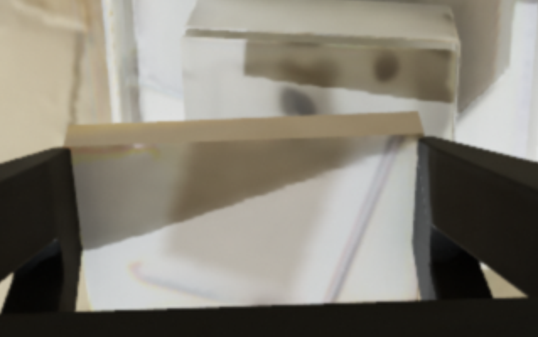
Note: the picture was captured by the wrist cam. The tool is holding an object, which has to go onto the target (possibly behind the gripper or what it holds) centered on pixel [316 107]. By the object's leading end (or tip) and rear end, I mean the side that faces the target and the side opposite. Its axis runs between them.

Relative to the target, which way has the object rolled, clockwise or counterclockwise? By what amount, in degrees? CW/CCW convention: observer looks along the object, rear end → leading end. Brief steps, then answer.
Across its leading end, its midline runs from (84, 209) to (416, 190)
Matched to the target, that would run from (83, 206) to (415, 193)
So it's rolled about 1° counterclockwise
Final answer: 1° counterclockwise
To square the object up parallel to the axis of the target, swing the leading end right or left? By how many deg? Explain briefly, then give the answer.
Leading end at (250, 200)
10 mm back along its center line: (250, 245)
If it were straight, that would be at (234, 236)
The difference has a component of 18.2 px right
At about 7.65 px/mm, that's 18.2 / 7.65 = 2.4 mm
Its rear end leans asin(2.4 / 10) = 14° that way, so its leading end points left
Final answer: 14° right
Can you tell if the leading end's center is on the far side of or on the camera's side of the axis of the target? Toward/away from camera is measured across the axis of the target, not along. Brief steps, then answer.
Leading end at (250, 200), target at (316, 107)
Gap along the axis ≈ 32.3 mm
Pushed straight on, it lands at (289, 107)
Its miss has a component of 9.8 px away from the camera
Scale that way ≈ 5.42 px/mm
Offset = 9.8 / 5.42 = 1.8 mm
Final answer: far side
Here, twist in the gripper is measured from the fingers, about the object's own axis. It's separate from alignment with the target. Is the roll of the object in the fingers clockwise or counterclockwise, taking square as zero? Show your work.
Across its leading end, its midline runs from (84, 209) to (416, 190)
Square in the fingers, that would run from (83, 204) to (415, 195)
So it's rolled about 2° counterclockwise
Final answer: counterclockwise
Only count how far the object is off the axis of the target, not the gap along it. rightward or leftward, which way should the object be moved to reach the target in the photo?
rightward
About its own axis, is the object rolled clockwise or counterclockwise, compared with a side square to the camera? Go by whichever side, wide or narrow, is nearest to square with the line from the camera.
counterclockwise
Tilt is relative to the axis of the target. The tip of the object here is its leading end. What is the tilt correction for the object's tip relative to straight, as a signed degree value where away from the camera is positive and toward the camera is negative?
+3°
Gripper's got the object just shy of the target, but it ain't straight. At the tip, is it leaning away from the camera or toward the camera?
Toward
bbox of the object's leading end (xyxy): [68, 105, 418, 285]
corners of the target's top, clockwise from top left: (177, 35), (461, 48), (453, 179), (185, 161)
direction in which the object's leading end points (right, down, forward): [-0.03, -0.53, 0.85]
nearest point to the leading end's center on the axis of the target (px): (281, 200)
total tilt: 14°
